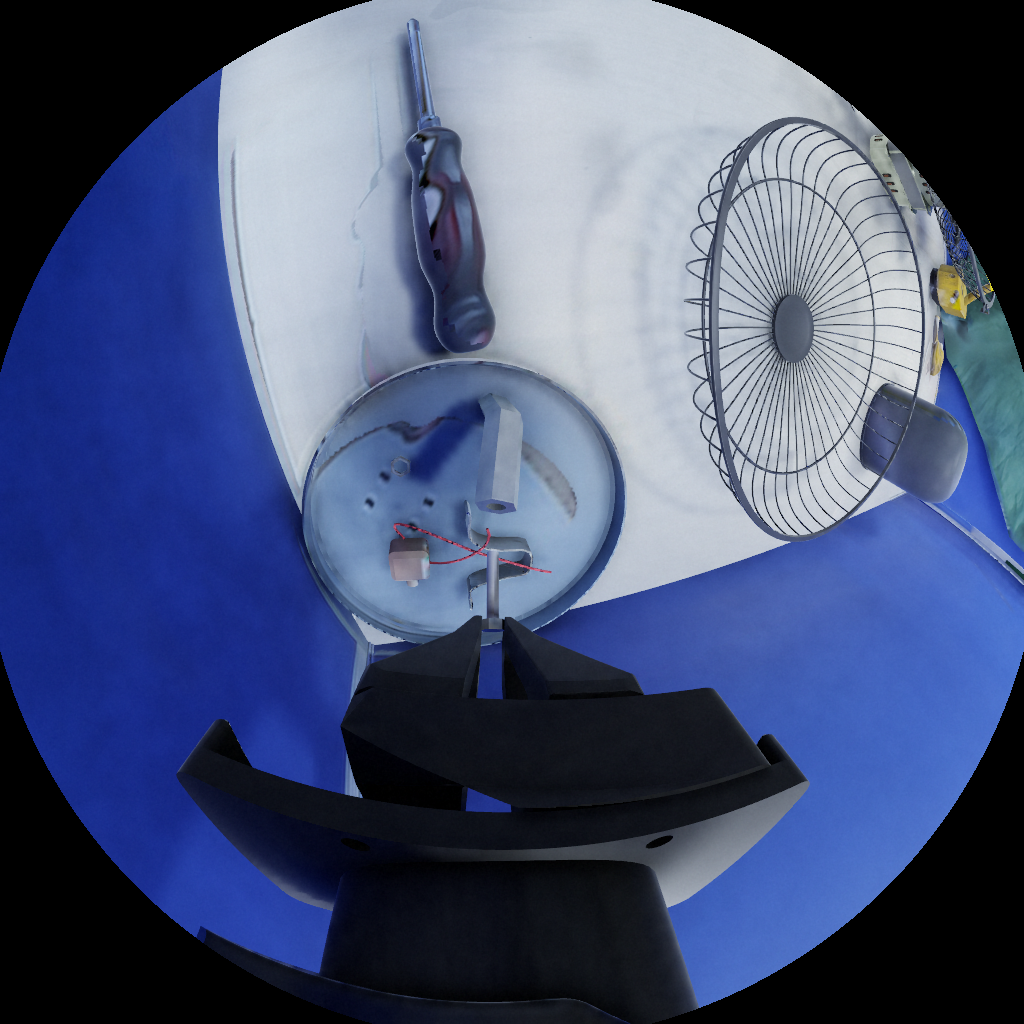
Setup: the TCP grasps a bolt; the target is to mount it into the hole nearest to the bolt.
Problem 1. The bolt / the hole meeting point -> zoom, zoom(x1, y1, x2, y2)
zoom(410, 470, 570, 630)
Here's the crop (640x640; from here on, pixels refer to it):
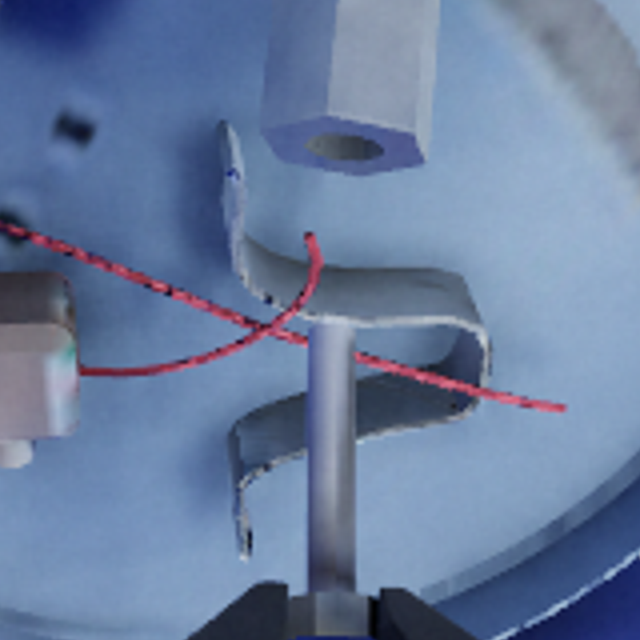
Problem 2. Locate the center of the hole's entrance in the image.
[344, 148]
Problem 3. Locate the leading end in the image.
[331, 331]
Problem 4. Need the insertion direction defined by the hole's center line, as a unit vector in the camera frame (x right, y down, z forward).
[0.07, -0.94, 0.33]
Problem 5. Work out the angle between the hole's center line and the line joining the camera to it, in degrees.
70 degrees
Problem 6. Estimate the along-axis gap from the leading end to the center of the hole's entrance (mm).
19.3 mm
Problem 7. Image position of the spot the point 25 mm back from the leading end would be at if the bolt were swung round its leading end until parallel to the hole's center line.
[309, 582]
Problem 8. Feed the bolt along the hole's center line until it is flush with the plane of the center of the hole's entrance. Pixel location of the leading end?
[348, 148]
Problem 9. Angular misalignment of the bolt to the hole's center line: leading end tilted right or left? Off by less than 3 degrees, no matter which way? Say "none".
left
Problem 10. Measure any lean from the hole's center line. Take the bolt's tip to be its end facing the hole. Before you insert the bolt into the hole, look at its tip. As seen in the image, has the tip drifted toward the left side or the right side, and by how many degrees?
The left side, 5 degrees
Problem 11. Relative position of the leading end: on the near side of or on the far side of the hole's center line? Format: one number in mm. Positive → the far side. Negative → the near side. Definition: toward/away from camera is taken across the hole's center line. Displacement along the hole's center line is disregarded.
0.2
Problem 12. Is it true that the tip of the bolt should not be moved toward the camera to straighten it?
No
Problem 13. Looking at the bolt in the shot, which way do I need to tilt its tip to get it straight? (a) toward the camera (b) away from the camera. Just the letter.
a
